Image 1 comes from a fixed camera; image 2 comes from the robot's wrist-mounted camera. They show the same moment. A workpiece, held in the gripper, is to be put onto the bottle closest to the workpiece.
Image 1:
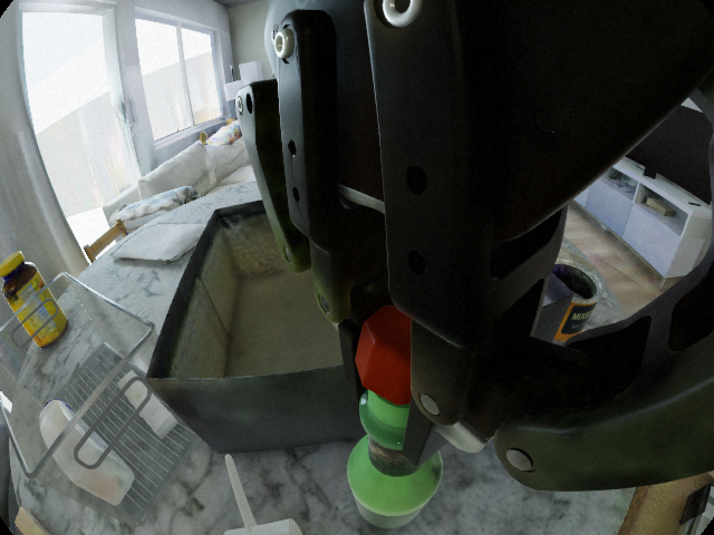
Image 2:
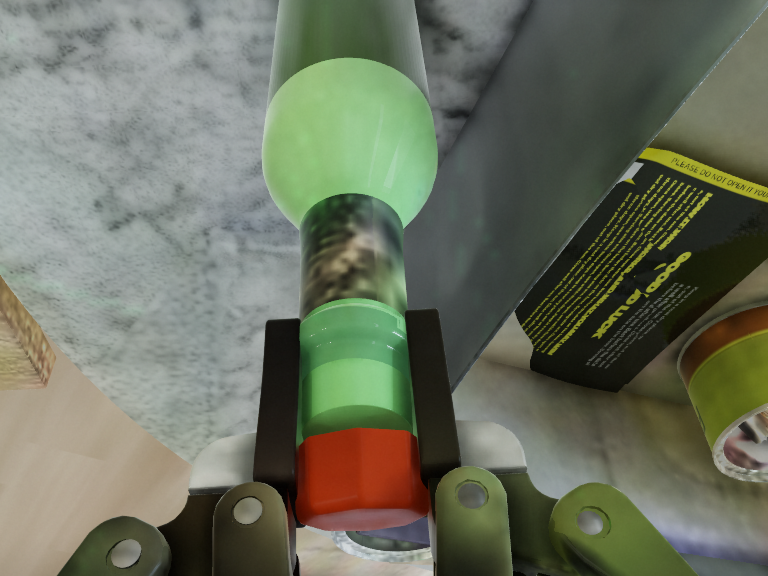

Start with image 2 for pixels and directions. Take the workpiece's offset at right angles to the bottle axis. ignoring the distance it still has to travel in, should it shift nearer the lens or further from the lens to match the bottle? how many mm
further from the lens, 2.4 mm

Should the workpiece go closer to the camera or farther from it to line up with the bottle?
Farther

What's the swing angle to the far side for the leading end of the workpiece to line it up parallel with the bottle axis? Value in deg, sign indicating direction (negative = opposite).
15.7

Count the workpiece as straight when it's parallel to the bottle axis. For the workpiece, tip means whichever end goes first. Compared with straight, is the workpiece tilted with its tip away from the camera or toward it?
It's tilted with its tip toward the camera.

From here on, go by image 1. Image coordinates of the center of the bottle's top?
[407, 374]

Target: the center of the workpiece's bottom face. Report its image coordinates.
[400, 369]

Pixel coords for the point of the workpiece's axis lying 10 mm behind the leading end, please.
[410, 340]

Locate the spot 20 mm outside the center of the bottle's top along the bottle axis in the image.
[413, 323]

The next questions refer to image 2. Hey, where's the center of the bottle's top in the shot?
[357, 437]

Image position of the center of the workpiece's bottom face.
[359, 446]

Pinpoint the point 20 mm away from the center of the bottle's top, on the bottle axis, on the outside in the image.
[359, 535]

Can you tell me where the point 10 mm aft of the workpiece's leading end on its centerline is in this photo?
[362, 500]

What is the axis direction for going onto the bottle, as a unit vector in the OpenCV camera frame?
[-0.04, -0.72, 0.69]

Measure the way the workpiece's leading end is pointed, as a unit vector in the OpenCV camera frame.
[-0.07, -0.88, 0.47]

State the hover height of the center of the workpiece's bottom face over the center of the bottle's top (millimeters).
3.7 mm

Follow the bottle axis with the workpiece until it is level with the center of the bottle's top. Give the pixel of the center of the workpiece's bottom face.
[359, 430]

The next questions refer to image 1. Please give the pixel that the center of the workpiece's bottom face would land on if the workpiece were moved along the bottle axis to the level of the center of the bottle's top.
[400, 377]

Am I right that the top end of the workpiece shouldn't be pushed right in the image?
Yes

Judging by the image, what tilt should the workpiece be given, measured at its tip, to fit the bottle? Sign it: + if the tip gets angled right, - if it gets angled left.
10.2°

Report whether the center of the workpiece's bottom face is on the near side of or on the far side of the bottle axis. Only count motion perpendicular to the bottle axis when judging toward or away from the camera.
near side

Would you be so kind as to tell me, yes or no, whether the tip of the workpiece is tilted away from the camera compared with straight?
No

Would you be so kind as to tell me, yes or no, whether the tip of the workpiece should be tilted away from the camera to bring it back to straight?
Yes
